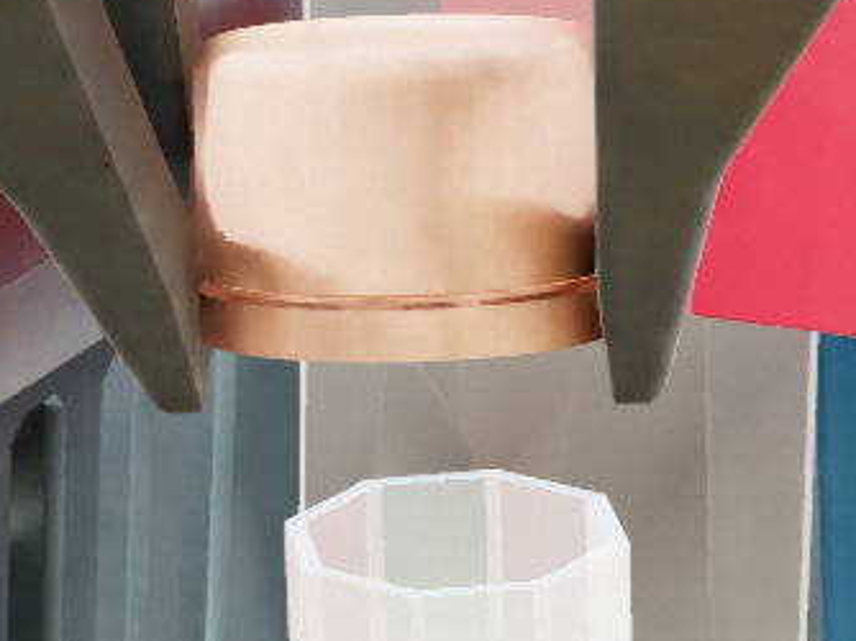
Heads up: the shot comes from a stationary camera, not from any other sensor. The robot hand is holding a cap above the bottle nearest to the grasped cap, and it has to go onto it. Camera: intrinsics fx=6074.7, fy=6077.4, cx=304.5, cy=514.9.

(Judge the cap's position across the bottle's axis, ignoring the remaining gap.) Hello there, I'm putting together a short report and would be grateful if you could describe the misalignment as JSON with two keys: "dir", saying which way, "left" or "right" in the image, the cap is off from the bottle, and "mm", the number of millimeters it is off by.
{"dir": "left", "mm": 3}
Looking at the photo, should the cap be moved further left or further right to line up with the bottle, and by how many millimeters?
Further right, 3 mm
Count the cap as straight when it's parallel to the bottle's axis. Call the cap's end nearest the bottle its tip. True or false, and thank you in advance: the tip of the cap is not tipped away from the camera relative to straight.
True
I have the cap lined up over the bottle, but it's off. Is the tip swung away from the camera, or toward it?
Toward the camera.
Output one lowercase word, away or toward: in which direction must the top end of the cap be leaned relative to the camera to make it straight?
toward
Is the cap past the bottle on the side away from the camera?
Yes
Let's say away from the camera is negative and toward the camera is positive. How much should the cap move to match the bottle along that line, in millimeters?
+7 mm
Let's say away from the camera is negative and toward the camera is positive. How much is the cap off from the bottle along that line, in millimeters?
-7 mm
